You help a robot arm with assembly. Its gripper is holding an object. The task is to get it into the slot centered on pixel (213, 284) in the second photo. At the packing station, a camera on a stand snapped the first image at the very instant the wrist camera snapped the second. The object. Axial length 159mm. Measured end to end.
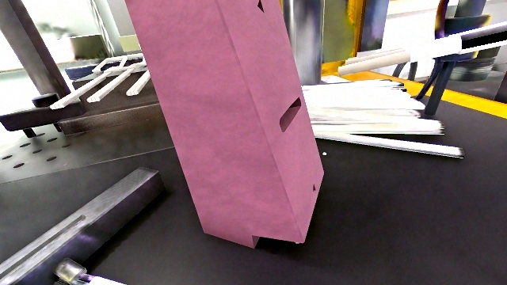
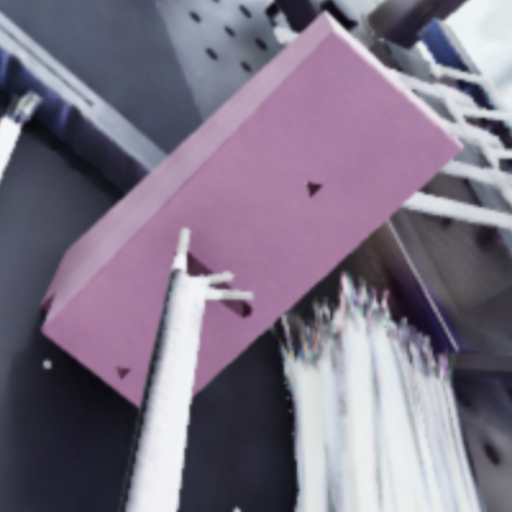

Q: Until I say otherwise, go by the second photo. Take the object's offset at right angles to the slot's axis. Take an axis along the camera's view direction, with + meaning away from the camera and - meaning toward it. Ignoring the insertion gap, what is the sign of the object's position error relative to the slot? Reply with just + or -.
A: -

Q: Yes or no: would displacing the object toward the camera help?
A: No
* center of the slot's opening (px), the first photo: (291, 112)
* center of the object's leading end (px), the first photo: (344, 66)
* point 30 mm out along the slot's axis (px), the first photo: (386, 95)
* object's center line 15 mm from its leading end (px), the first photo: (415, 49)
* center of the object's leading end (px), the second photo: (217, 264)
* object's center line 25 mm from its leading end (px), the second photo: (212, 325)
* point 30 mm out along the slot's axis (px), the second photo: (209, 349)
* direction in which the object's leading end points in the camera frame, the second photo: [0.10, -0.36, 0.93]
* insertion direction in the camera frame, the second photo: [0.08, -0.34, 0.94]
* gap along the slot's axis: 21.3 mm
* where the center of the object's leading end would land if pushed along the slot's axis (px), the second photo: (219, 225)
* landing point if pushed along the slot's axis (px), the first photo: (271, 85)

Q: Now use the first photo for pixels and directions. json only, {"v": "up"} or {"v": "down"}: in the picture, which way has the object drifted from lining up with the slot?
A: {"v": "up"}

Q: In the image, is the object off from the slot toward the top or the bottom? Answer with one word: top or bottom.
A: top
